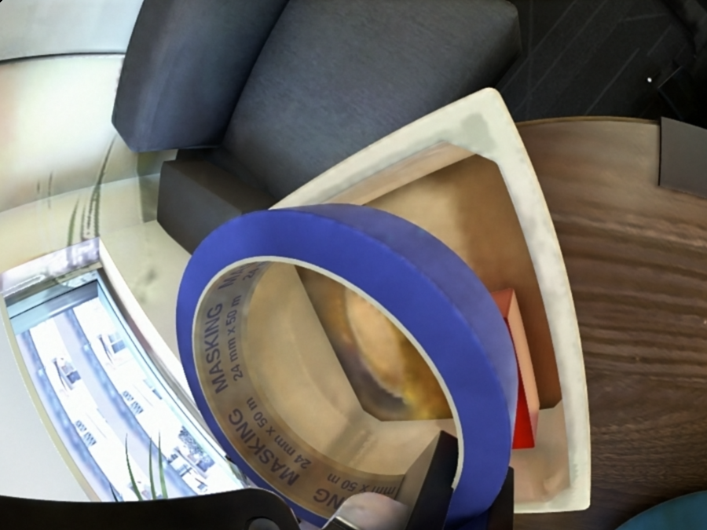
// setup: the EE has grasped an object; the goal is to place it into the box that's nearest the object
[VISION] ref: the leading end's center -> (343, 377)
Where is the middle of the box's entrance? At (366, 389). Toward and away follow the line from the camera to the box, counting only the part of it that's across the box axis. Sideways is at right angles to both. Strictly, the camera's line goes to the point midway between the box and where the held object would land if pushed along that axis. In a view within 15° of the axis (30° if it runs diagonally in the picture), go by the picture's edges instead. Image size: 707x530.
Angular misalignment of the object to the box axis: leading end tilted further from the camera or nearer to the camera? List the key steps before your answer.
If it were straight, the object would be seen about 49° from end-on
It's seen about 44° from end-on
Its back end leans 49 - 44 = 5° nearer to the camera, so its leading end points further from the camera
So: further
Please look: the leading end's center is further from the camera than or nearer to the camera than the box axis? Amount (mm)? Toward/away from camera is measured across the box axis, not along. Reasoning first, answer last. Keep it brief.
Leading end at (343, 377), box at (366, 389)
Gap along the axis ≈ 9.1 mm
Pushed straight in, it lands at (358, 361)
Its miss has a component of 15.9 px nearer to the camera
Scale that way ≈ 2.14 px/mm
Offset = 15.9 / 2.14 = 7.4 mm
So: 7.4 mm nearer
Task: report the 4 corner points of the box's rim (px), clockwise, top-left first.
(202, 276), (479, 121), (573, 501), (320, 484)
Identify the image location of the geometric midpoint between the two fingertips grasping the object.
(458, 471)
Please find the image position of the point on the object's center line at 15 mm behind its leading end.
(314, 404)
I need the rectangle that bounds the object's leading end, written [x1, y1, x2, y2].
[227, 203, 517, 494]
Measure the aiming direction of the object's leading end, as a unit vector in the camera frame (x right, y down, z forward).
[0.44, -0.30, 0.85]
